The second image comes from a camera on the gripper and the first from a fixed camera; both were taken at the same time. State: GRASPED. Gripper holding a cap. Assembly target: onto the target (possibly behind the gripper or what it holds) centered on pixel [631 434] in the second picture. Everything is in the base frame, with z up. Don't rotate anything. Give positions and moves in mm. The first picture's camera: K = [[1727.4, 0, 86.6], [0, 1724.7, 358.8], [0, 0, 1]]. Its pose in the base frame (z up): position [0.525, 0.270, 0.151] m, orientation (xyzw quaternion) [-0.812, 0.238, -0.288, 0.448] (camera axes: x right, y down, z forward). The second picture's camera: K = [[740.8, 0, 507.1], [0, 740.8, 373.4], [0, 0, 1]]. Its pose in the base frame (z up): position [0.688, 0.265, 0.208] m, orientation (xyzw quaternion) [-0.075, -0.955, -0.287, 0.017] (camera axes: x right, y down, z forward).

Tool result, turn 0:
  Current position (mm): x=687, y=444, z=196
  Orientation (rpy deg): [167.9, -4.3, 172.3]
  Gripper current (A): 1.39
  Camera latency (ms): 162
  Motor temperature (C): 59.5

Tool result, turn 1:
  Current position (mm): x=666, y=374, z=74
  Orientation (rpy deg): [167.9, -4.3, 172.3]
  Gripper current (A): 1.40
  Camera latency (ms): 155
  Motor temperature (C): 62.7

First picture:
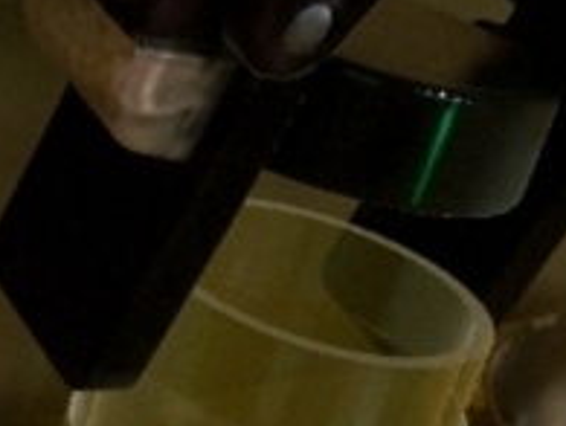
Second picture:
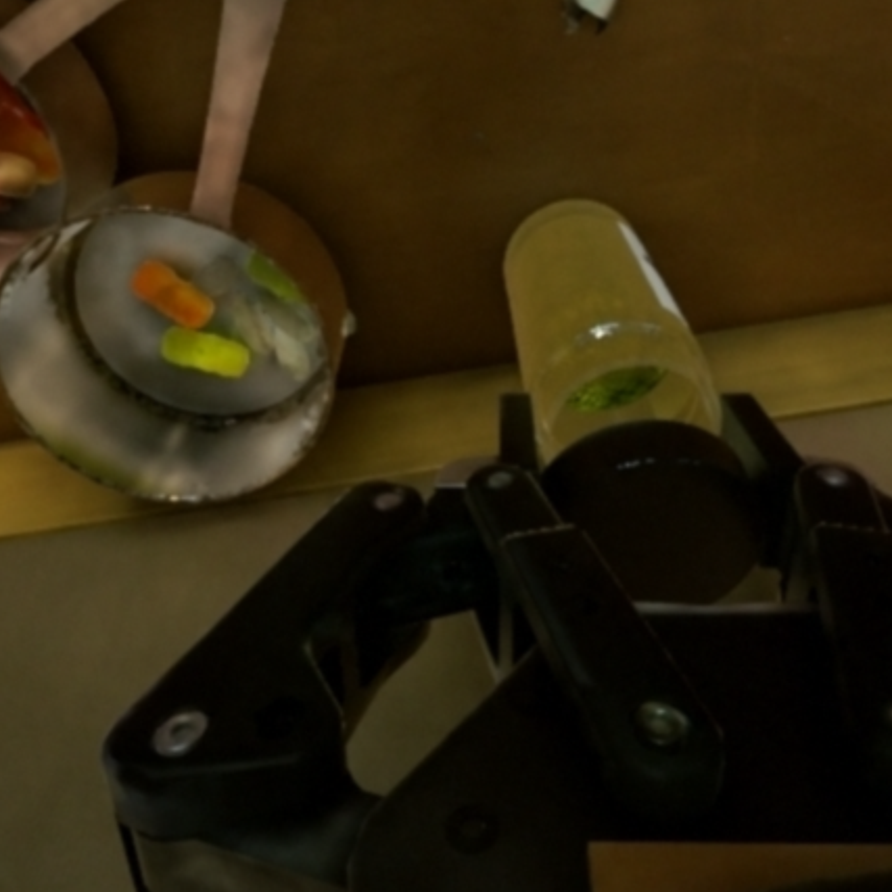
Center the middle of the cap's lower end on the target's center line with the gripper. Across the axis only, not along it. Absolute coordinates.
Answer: x=664, y=367, z=74
